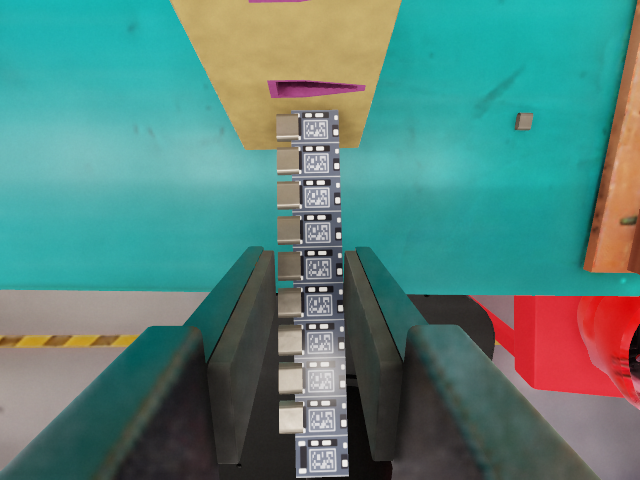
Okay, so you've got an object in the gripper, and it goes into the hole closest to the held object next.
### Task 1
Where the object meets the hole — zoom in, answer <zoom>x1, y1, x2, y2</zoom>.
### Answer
<zoom>160, 30, 450, 320</zoom>
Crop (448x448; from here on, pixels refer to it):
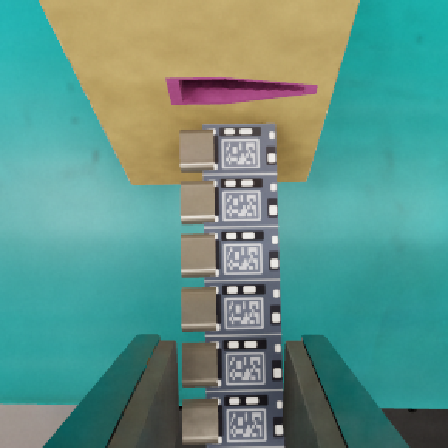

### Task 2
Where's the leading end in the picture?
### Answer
(228, 124)

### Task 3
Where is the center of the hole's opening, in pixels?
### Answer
(243, 90)

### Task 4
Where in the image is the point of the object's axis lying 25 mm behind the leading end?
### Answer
(231, 243)

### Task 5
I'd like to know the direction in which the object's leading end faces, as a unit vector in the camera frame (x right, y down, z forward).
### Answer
[-0.04, -1.00, 0.09]

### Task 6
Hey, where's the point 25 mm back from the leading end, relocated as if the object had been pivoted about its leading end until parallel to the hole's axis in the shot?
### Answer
(230, 240)

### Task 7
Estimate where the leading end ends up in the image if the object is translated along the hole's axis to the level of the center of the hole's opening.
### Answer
(227, 122)

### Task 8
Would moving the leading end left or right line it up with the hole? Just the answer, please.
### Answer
right

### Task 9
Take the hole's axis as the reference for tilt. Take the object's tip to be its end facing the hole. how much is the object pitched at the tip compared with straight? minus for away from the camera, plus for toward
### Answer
+4.3°

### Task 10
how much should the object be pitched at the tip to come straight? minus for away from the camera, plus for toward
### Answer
-4.3°

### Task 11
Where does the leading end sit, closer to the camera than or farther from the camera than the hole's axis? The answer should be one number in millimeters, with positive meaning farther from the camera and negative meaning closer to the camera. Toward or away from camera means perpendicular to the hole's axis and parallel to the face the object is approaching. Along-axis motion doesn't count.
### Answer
9.7

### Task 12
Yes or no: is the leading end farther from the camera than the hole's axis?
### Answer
yes
